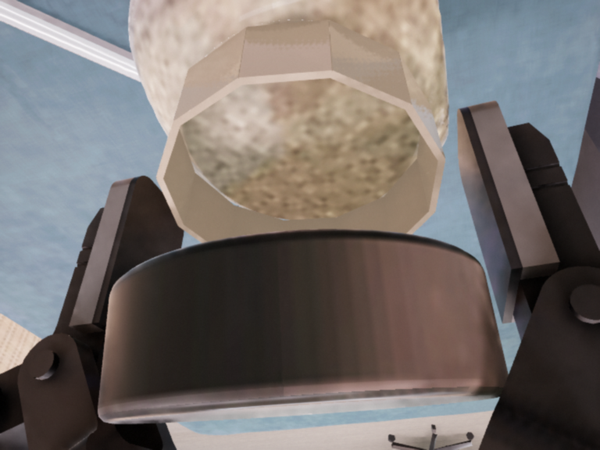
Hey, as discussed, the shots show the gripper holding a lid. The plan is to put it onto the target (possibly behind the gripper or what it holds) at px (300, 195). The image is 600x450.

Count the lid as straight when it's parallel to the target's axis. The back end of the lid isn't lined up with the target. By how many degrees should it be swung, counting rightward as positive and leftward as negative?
-3.9°
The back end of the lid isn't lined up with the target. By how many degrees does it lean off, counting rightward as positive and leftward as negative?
+3.9°
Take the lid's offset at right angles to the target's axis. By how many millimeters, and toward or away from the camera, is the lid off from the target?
4.7 mm away from the camera.
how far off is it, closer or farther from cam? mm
farther, 4.7 mm
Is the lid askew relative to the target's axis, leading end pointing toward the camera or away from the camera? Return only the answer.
Toward
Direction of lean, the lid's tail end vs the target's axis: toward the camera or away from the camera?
Away
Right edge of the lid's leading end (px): (471, 284)
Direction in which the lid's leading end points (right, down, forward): [-0.06, -0.92, 0.39]
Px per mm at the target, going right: 4.8
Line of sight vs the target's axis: 46.4°
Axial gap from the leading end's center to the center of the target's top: 21.0 mm
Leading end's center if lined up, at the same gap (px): (300, 280)
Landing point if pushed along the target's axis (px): (299, 210)
